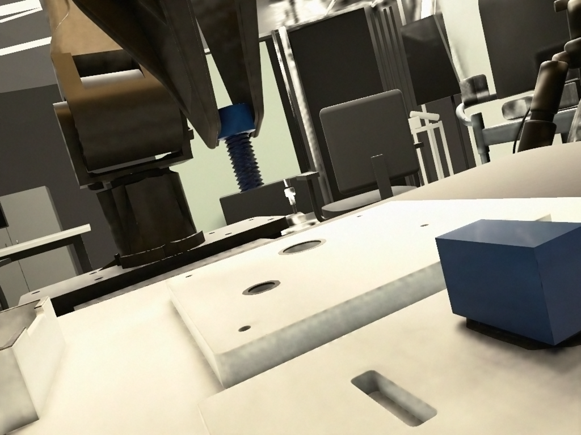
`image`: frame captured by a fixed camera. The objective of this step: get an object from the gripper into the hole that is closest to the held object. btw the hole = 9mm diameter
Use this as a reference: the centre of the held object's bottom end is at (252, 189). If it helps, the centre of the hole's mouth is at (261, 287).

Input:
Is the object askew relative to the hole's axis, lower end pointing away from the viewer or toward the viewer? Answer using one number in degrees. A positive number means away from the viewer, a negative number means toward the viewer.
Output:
-1

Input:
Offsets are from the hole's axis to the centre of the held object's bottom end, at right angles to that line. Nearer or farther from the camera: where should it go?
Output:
farther

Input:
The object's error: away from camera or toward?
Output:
Toward the camera.

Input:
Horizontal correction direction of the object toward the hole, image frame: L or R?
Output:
L

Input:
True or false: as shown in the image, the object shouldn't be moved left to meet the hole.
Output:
False
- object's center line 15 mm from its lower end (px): (238, 142)
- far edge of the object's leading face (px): (252, 189)
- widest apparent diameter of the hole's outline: 28 px
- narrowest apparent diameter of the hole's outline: 7 px
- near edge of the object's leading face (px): (252, 189)
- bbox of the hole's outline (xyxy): [248, 282, 274, 293]
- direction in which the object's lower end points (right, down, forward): [0.28, 0.95, 0.11]
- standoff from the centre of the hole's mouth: 31.6 mm
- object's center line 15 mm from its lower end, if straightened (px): (238, 142)
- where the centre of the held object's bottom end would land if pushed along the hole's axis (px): (280, 285)
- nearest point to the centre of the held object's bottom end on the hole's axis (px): (234, 194)
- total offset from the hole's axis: 7.3 mm
